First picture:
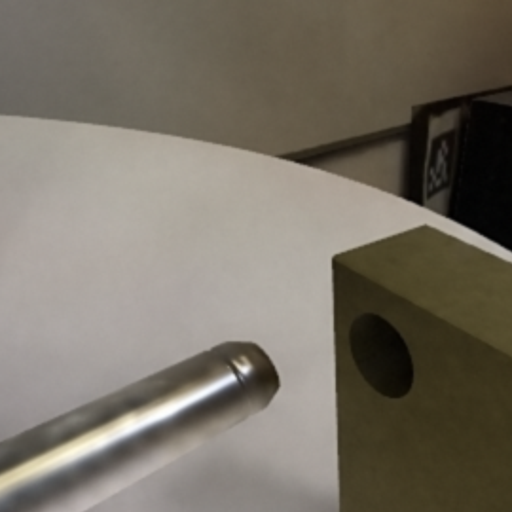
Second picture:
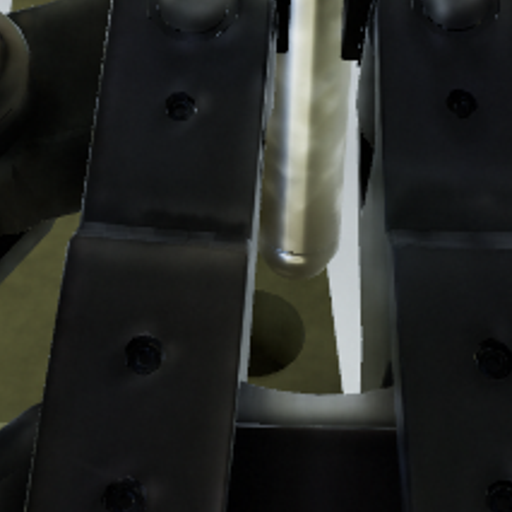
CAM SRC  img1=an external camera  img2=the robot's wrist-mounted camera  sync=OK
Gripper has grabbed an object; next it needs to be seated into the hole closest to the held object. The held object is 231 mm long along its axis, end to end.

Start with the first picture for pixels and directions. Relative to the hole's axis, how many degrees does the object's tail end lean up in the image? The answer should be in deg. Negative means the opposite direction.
1
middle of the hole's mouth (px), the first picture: (380, 357)
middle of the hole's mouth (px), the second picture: (249, 332)
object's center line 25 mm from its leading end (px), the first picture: (82, 448)
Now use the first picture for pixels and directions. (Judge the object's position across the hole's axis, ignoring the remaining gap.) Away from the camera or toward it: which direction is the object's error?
Away from the camera.
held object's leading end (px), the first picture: (268, 365)
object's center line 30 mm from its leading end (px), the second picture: (307, 84)
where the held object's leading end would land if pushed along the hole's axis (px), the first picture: (356, 323)
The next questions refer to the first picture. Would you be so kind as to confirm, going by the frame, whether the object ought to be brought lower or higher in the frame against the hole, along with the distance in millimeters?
Lower, 7 mm
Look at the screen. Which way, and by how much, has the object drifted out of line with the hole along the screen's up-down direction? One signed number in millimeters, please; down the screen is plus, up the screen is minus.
-7 mm
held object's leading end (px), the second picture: (296, 262)
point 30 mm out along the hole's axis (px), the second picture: (249, 173)
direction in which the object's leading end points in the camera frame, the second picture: [-0.04, 0.75, 0.67]
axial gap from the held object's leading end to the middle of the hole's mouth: 0.018 m
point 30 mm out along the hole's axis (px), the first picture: (221, 445)
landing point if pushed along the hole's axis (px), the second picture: (293, 352)
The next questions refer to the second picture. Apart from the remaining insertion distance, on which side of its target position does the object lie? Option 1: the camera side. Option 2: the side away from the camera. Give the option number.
1
